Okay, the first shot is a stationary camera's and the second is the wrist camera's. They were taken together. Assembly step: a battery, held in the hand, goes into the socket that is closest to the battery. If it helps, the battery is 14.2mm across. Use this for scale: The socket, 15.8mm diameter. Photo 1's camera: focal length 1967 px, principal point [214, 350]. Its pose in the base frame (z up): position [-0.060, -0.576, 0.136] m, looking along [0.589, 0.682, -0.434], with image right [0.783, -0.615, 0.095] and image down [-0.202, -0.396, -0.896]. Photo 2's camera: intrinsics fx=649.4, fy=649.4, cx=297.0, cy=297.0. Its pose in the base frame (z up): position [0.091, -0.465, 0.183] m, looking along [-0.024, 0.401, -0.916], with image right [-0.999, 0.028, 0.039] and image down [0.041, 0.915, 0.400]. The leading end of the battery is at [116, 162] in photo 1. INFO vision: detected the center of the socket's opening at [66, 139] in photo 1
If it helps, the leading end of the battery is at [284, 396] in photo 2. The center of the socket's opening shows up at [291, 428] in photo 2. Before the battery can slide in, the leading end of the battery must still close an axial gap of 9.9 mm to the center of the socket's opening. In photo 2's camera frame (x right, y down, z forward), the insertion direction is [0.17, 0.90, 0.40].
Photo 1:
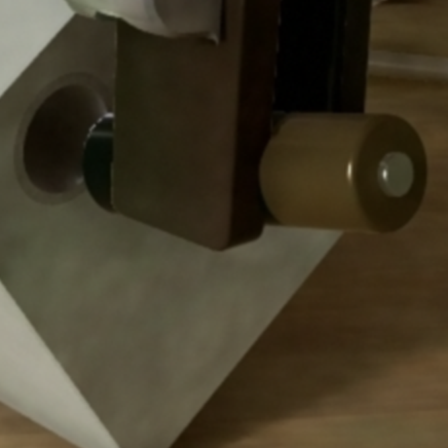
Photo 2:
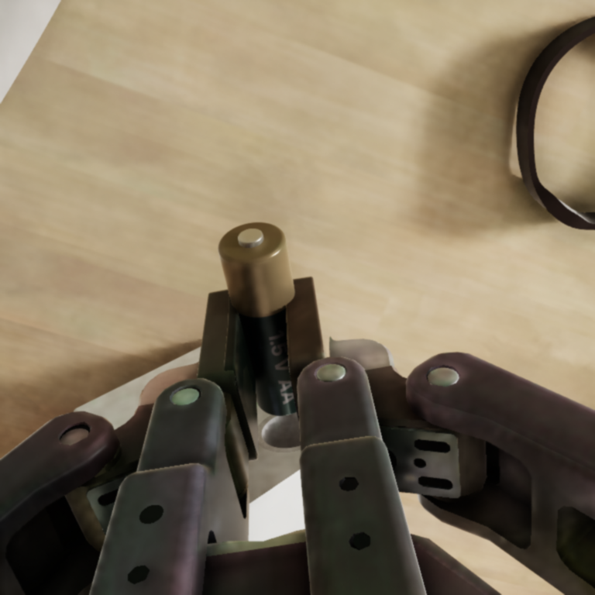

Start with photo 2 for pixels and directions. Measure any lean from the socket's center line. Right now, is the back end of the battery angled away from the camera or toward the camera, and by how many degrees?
Toward the camera, 16.7 degrees
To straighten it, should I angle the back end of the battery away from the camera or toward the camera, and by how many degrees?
Away from the camera, 16.7 degrees
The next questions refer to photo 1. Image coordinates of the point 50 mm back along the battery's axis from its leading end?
[397, 174]
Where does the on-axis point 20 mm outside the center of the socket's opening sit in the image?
[168, 184]
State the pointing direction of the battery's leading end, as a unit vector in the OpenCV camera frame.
[-0.70, -0.10, 0.71]
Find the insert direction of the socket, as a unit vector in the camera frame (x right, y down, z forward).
[-0.72, -0.36, 0.59]
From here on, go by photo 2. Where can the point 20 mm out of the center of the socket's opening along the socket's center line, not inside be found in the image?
[277, 362]
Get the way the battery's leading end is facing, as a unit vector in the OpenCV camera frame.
[0.12, 0.75, 0.65]
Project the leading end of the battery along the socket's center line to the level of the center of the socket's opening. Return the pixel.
[290, 428]
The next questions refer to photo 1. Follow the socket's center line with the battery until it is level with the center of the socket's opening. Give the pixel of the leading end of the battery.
[67, 140]
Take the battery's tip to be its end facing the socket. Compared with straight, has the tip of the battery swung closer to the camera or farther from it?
farther
